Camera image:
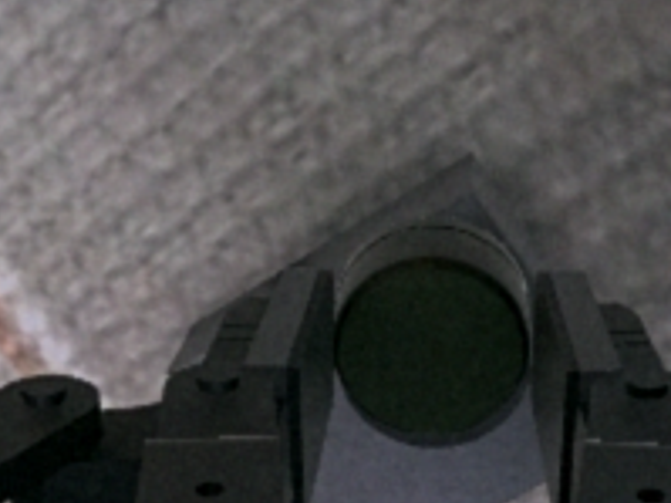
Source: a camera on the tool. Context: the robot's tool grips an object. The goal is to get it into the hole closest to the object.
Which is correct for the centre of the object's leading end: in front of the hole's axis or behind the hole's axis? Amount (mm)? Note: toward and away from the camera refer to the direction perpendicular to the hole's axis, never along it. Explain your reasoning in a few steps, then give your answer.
Leading end at [432, 305], hole at [433, 366]
Gap along the axis ≈ 15.8 mm
Pushed straight in, it lands at [434, 269]
Its miss has a component of 96.9 px toward the viewer
Scale that way ≈ 4.95 px/mm
Offset = 96.9 / 4.95 = 19.6 mm
Answer: in front, 19.6 mm

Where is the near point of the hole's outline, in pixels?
[438, 278]

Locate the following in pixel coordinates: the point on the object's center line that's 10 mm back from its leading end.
[431, 331]

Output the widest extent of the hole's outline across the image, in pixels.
193 px

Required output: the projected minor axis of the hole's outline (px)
169 px

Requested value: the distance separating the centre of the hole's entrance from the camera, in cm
20.2 cm

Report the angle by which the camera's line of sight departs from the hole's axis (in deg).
27°

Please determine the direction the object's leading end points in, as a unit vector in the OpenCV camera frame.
[0.02, -0.20, 0.98]

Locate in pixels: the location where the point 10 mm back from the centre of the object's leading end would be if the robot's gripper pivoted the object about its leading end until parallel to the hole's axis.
[431, 331]

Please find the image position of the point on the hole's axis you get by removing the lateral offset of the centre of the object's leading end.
[431, 408]
